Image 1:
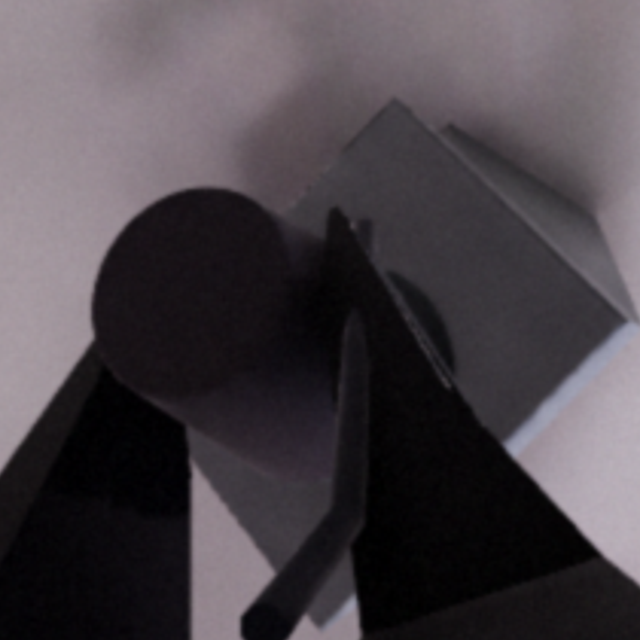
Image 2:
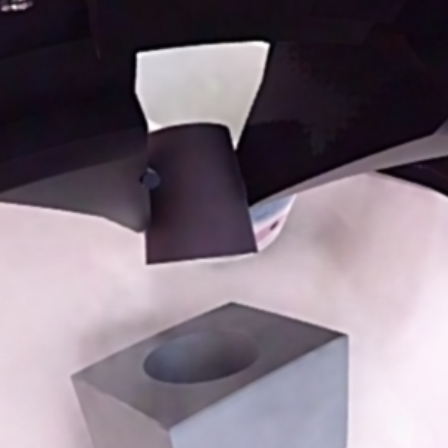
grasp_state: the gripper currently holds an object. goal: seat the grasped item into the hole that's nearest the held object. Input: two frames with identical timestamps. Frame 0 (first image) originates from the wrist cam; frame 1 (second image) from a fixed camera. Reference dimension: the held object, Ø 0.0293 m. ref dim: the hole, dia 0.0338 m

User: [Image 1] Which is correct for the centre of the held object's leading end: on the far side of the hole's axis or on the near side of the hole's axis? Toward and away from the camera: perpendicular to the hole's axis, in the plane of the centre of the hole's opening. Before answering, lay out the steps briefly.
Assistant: Image 1: leading end at (307, 361), hole at (349, 371)
Image 2: leading end at (201, 257), hole at (201, 354)
Let g be the gap along the axis, d the offset away from image 1's camera, and s the offset downward in image 1
s ≈ -1.6 mm
In image 1 it looks 5.3 mm out along the axis: 0.33 g + 0.94 d + 0.01 s = 5.3
In image 2 it looks 25.9 mm out along the axis: 0.91 g + 0.04 d - 0.41 s = 25.9
Solving: g = 27.9 mm, d = -4.1 mm
Answer: Near side

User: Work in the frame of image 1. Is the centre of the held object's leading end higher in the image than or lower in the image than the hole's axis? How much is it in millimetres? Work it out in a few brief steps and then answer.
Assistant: Leading end at (307, 361), hole at (349, 371)
Gap along the axis ≈ 28.0 mm
Pushed straight in, it lands at (374, 359)
Its miss has a component of 10.7 px toward the top of the picture
Scale that way ≈ 6.62 px/mm
Offset = 10.7 / 6.62 = 1.6 mm
Answer: 1.6 mm higher

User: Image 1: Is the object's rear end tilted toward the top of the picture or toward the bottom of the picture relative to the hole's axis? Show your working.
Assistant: Leading end at (307, 361)
30 mm back along its center line: (207, 300)
If it were straight, that would be at (196, 364)
The difference has a component of 63.6 px toward the top of the picture
At about 10.08 px/mm, that's 63.6 / 10.08 = 6.3 mm
Its rear end leans asin(6.3 / 30) = 12° that way, so its leading end points toward the bottom of the picture
Answer: Up

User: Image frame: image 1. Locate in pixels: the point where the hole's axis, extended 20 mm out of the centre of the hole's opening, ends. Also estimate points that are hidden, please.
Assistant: (301, 374)

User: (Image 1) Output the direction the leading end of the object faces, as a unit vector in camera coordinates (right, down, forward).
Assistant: [0.29, 0.42, 0.86]

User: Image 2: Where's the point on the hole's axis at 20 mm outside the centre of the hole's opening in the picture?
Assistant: (190, 289)

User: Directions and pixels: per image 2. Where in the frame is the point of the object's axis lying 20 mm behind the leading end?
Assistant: (192, 184)

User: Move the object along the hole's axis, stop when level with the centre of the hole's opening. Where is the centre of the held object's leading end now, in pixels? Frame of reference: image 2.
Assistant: (216, 350)

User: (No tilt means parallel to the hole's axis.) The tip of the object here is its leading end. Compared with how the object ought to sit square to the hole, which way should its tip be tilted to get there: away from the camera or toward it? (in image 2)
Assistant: Away from the camera

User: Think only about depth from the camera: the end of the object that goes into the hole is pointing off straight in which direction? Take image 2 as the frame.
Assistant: Toward the camera
